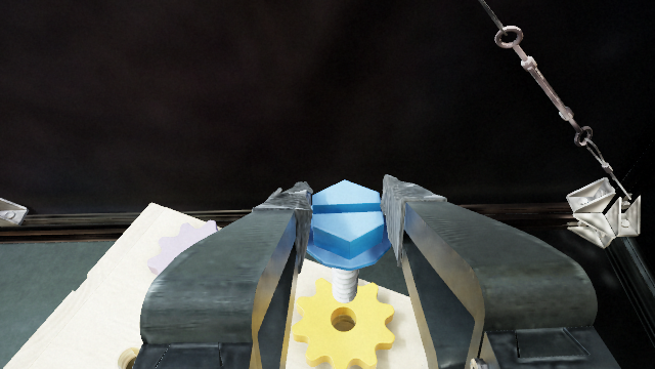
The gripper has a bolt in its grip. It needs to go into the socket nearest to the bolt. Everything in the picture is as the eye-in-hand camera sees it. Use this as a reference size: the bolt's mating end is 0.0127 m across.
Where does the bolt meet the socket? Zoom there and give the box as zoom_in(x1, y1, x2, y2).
zoom_in(280, 210, 430, 360)
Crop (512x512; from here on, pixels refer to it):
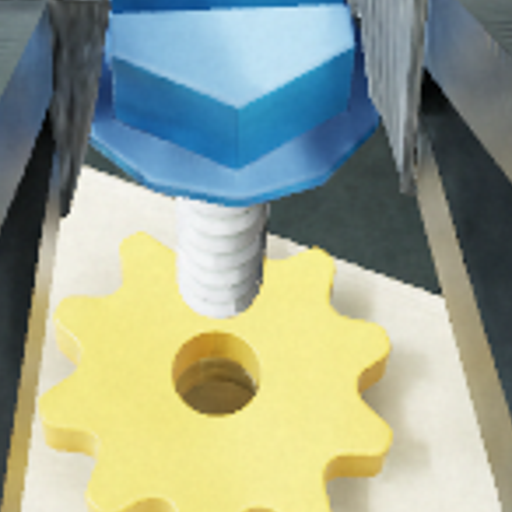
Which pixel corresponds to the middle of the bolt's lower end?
(220, 279)
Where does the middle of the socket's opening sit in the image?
(216, 372)
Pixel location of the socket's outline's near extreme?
(214, 416)
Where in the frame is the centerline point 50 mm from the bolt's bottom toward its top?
(227, 46)
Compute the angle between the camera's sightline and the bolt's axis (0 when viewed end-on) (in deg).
28 degrees
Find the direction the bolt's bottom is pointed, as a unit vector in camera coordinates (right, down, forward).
[0.02, 0.67, 0.74]
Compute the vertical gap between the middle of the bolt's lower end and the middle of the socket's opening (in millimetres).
37.4 mm
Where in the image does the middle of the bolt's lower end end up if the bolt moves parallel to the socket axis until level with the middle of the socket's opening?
(215, 399)
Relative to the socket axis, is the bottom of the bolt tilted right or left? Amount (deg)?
right, 1 degree
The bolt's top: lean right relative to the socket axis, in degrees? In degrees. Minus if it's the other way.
-1
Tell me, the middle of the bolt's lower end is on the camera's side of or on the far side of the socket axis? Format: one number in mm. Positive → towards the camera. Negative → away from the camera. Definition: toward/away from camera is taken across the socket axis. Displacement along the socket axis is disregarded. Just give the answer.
+4.2
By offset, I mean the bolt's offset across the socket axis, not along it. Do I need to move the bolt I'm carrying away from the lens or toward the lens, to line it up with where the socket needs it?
I need to move it away from the lens.
